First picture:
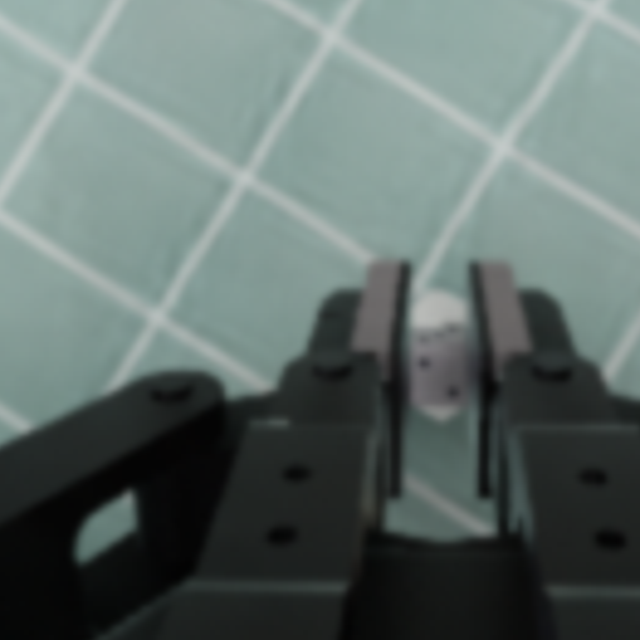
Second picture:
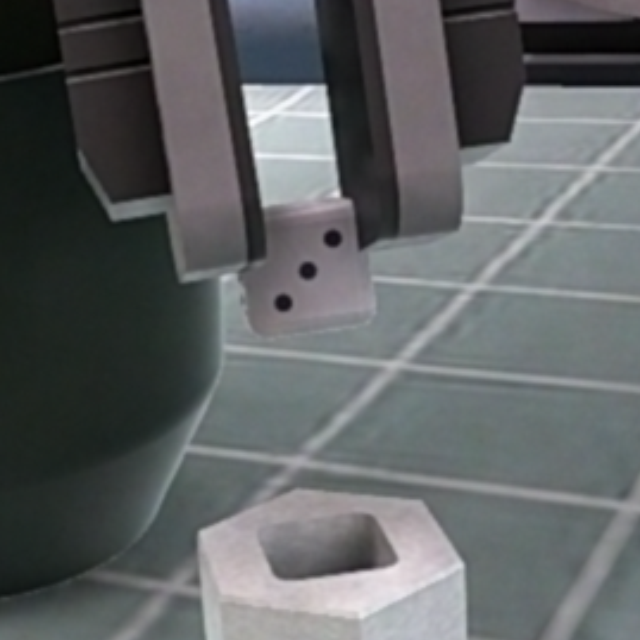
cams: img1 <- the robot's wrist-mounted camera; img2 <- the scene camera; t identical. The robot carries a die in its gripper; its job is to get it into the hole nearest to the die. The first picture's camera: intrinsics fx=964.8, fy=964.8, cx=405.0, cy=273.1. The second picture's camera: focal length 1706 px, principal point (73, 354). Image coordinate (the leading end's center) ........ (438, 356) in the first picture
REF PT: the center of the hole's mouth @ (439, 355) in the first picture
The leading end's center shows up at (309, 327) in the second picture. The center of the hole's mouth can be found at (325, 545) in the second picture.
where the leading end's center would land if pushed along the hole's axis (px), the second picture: (324, 553)
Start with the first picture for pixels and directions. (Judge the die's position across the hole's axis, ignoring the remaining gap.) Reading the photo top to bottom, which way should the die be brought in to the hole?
Toward the bottom
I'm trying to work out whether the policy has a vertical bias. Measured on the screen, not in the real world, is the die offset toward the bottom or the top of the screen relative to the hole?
Top
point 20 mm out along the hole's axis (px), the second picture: (313, 353)
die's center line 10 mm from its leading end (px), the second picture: (295, 218)
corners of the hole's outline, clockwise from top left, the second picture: (252, 526), (371, 510), (404, 565), (276, 583)
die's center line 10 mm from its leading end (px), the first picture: (438, 374)
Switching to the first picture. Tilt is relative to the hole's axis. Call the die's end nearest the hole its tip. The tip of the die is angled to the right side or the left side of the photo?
It is angled to the left side.
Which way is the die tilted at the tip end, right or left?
Left
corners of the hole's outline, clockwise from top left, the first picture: (408, 326), (468, 323), (471, 384), (411, 386)
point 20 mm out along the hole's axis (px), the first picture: (436, 363)
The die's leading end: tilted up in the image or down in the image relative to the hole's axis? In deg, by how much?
14° up
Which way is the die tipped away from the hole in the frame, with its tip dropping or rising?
rising
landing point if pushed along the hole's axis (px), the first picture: (441, 347)
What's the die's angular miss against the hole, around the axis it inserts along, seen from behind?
5 degrees clockwise
